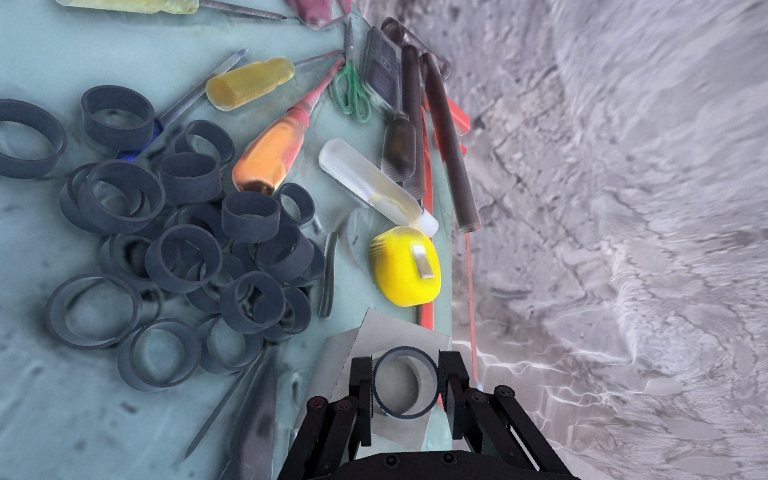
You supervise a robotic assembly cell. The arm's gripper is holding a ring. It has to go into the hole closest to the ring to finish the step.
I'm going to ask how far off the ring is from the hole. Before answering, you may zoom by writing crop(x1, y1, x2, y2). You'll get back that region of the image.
crop(320, 310, 470, 460)
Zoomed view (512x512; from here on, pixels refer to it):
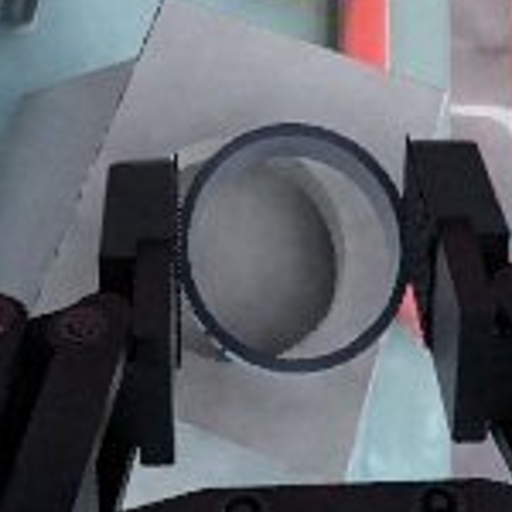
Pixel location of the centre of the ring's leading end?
(289, 256)
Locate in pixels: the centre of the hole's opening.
(235, 244)
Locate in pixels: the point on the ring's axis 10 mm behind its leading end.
(292, 247)
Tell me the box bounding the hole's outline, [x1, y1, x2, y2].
[124, 137, 344, 362]
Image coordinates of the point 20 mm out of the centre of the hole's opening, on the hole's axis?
(247, 197)
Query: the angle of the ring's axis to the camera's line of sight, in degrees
6.9 degrees
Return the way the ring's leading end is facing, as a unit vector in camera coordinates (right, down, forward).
[0.01, 0.45, 0.89]
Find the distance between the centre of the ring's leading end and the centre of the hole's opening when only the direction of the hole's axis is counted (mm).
14.3 mm
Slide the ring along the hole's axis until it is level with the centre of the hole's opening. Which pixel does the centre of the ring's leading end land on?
(278, 287)
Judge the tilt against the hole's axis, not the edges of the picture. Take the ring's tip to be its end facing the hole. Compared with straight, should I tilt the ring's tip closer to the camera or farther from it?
Closer to the camera.
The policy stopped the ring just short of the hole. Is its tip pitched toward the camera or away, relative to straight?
Its tip is pitched away from the camera.
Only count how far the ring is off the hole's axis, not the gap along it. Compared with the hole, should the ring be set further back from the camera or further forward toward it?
Further back
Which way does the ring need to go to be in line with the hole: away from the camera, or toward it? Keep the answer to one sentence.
It needs to go away from the camera.
